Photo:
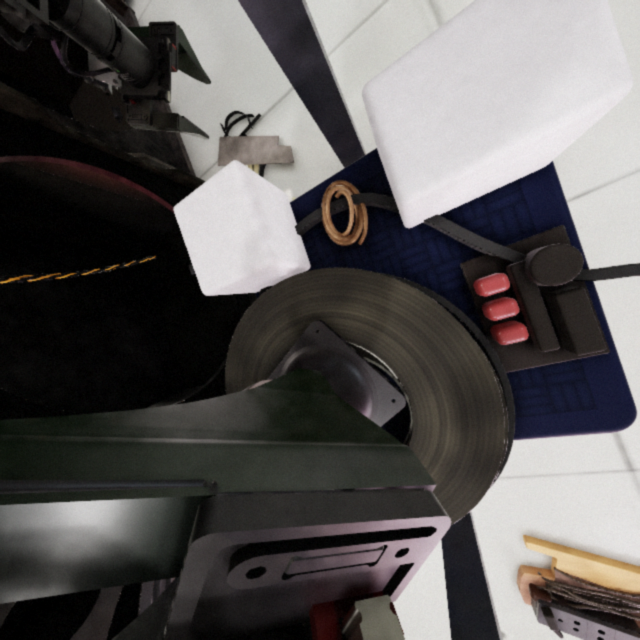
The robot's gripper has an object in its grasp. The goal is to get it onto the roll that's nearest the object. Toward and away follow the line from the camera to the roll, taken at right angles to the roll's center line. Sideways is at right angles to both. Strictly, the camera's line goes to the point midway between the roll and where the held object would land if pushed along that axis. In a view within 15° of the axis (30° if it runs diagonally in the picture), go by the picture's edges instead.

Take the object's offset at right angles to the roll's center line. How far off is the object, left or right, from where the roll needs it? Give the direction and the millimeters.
12.7 mm left
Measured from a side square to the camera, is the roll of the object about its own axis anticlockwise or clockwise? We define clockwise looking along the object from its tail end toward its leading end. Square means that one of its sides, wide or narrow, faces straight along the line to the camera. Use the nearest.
clockwise
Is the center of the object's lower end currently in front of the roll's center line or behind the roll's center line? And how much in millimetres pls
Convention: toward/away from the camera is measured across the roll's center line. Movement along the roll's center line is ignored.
in front, 9.8 mm
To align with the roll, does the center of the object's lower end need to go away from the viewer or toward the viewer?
away
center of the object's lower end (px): [326, 393]
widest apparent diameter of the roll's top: 303 px
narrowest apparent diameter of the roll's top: 247 px
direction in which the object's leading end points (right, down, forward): [0.36, -0.17, 0.92]
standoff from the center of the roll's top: 1.3 mm
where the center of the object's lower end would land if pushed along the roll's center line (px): [326, 392]
